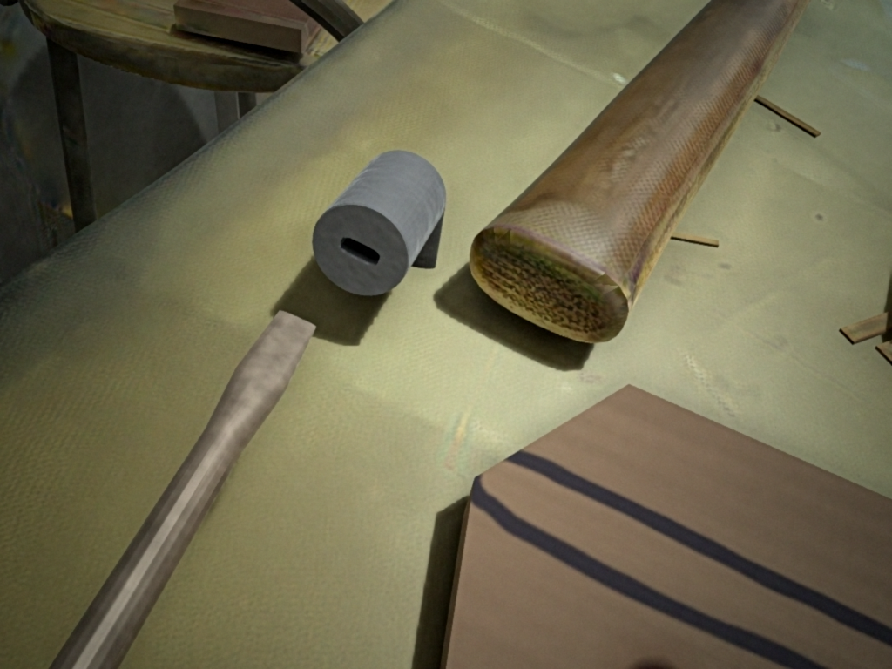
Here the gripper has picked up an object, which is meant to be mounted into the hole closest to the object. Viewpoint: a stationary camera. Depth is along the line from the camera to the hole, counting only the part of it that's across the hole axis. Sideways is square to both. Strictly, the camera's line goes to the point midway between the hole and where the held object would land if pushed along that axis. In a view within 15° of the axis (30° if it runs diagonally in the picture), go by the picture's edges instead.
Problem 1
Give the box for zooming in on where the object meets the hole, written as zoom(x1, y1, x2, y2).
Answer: zoom(140, 180, 450, 490)
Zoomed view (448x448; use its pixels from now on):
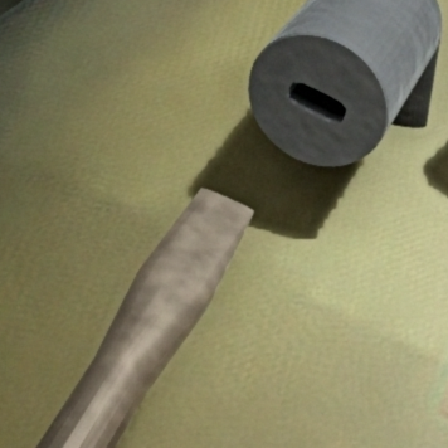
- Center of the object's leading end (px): x=226, y=202
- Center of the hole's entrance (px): x=316, y=102
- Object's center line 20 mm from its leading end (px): x=165, y=302
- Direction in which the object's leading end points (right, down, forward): [0.17, -0.53, 0.83]
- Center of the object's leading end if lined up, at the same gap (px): x=228, y=221
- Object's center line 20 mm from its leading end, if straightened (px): x=151, y=300
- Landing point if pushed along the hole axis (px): x=316, y=85
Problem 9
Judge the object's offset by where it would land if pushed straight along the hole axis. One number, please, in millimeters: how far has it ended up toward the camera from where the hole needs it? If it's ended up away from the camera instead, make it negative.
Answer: +2.2 mm
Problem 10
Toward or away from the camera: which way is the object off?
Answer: Toward the camera
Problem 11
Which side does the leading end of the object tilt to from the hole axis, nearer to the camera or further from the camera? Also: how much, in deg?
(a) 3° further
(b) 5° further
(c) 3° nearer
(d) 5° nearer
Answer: a
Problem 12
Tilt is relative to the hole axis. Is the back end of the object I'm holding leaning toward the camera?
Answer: Yes.
